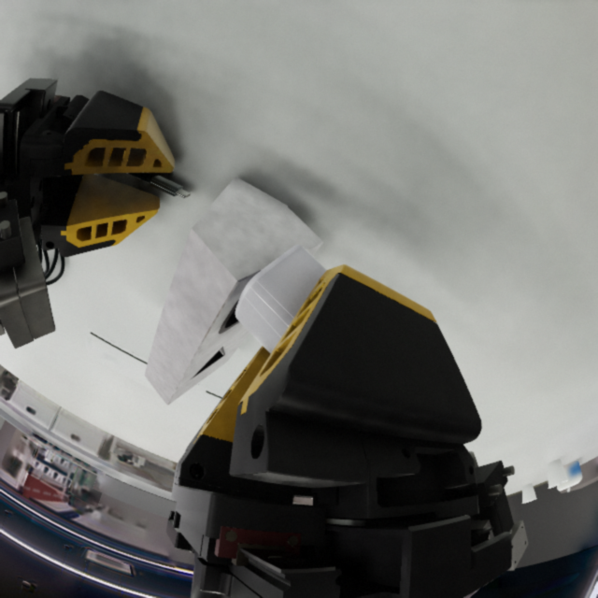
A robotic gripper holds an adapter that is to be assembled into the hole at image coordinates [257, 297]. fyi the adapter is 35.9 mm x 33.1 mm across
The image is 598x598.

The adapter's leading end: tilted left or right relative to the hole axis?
Left
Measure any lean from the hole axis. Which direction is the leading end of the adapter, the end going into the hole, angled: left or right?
left
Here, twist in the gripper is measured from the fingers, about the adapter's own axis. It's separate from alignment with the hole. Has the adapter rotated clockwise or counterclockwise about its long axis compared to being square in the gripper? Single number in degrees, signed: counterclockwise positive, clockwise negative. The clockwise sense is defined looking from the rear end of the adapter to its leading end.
15
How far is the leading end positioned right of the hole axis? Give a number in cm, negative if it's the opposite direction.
0.8
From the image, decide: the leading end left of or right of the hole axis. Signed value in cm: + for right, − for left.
0.8
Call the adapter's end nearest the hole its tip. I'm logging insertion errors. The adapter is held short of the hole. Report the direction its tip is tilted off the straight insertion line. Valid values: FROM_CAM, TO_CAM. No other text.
TO_CAM
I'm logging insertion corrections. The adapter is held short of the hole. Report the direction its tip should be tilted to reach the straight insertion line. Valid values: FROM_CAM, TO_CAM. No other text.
FROM_CAM
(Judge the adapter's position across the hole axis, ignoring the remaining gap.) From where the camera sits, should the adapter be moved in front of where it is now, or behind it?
behind
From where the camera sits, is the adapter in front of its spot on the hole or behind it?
in front
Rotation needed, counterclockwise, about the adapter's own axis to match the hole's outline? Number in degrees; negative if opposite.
-20
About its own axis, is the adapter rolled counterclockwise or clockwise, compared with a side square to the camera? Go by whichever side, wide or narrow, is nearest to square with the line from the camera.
Clockwise
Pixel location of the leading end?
x=264, y=280
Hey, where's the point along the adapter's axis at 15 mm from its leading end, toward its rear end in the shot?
x=290, y=306
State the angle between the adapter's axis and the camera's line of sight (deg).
78 deg
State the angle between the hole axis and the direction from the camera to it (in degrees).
78 deg
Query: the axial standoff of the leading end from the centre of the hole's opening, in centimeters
0.4 cm
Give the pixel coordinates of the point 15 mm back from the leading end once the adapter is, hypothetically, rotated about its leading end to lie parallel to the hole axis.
x=289, y=307
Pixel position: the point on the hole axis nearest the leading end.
x=262, y=303
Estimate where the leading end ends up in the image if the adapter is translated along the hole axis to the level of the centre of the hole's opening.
x=258, y=273
